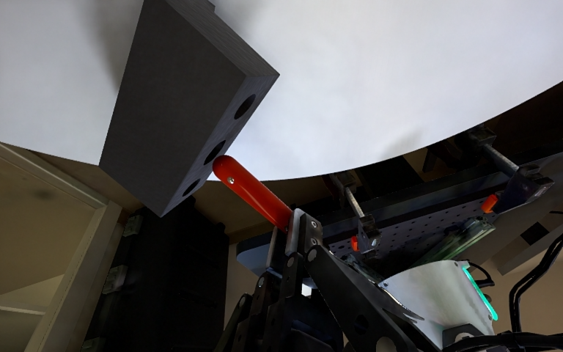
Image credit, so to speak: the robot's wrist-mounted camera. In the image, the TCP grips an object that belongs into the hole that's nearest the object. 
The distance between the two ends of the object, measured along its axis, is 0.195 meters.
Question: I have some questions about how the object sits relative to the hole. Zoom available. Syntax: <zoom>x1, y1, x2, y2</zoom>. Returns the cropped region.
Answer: <zoom>180, 130, 300, 250</zoom>
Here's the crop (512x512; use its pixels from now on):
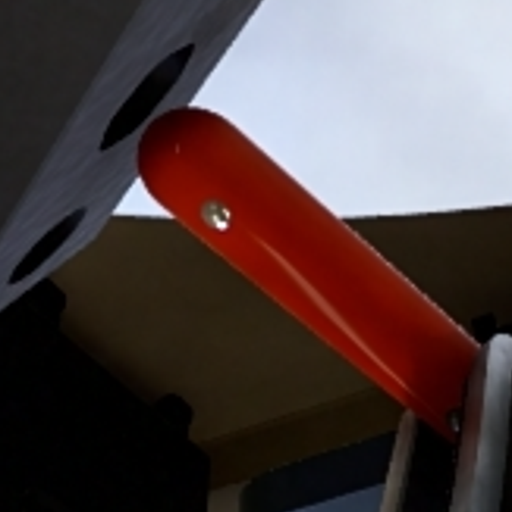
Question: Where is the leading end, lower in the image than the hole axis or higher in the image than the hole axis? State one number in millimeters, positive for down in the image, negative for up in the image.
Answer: 2.9
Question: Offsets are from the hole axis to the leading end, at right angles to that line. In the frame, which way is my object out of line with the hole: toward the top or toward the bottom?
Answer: bottom
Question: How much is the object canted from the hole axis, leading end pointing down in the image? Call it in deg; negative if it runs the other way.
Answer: 0
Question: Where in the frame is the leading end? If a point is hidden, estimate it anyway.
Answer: (149, 124)
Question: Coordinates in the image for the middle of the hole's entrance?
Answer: (147, 97)
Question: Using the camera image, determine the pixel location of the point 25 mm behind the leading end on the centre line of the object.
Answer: (270, 227)
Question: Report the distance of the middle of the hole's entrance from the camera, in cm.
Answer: 15.2 cm
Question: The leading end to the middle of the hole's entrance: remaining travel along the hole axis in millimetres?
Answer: 2.8 mm
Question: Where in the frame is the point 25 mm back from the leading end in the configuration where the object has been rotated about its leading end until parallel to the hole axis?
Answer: (270, 228)
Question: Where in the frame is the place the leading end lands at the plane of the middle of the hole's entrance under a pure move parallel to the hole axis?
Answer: (136, 112)
